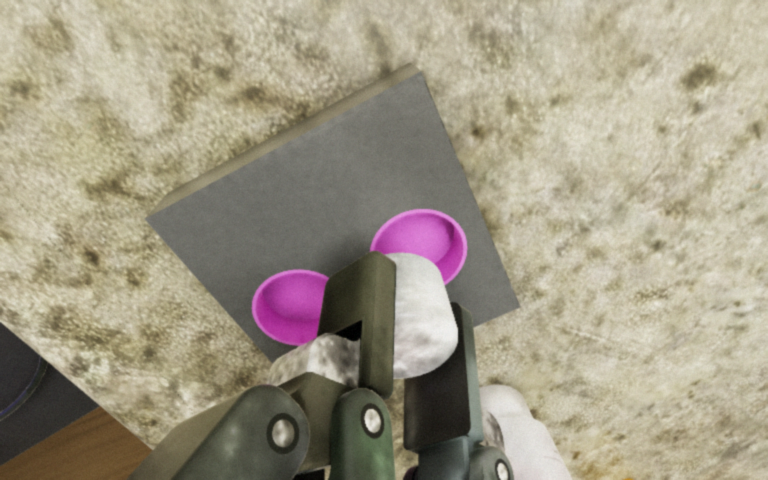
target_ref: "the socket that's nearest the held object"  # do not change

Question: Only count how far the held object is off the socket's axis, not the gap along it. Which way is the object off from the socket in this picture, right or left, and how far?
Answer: Left, 10 mm
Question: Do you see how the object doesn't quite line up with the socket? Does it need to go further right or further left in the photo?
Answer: It needs to go further right.
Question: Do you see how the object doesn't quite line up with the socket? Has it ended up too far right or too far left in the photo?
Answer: It's ended up too far left.
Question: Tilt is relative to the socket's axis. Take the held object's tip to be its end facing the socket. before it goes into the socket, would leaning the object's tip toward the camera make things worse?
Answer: yes
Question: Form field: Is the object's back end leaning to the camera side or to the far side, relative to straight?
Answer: The back end leans 11° to the far side.
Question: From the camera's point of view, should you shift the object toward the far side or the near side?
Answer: The far side
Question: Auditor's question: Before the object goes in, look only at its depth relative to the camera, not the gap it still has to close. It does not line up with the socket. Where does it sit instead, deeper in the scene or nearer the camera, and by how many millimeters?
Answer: Nearer the camera, 3 mm
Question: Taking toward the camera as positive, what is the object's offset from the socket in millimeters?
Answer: 3 mm
